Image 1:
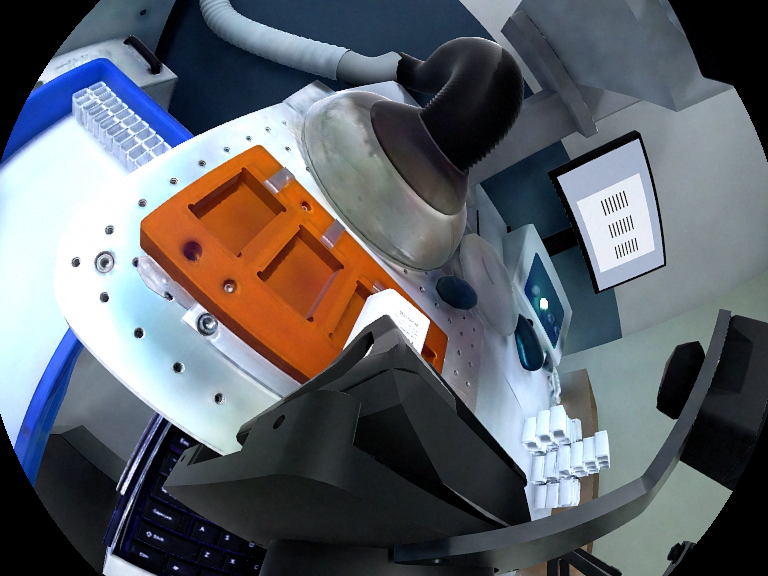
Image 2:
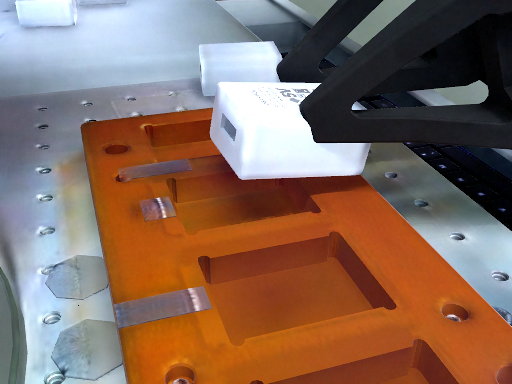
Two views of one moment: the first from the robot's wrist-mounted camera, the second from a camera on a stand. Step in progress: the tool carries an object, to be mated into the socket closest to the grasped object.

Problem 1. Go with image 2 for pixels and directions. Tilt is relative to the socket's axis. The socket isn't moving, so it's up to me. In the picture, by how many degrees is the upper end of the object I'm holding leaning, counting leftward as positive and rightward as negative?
-10°

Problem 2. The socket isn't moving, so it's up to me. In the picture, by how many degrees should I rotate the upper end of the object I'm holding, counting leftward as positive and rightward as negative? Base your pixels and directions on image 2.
10°

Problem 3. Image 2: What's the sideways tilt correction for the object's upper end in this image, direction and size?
Left, 10°

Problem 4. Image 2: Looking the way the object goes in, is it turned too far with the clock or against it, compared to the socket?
Against it

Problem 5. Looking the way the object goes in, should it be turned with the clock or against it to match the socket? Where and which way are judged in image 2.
With it

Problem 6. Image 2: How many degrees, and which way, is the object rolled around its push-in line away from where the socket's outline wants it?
4° counterclockwise.

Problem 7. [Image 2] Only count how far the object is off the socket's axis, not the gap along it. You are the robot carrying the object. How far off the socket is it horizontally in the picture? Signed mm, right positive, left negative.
+14.8 mm

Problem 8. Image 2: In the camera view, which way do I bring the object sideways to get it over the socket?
To the left

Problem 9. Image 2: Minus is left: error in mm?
14.8 mm

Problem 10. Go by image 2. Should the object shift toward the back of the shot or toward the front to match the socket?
Toward the front

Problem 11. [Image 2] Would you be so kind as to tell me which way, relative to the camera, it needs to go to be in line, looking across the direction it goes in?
Toward the camera

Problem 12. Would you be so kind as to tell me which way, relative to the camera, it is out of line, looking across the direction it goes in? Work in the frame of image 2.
Away from the camera
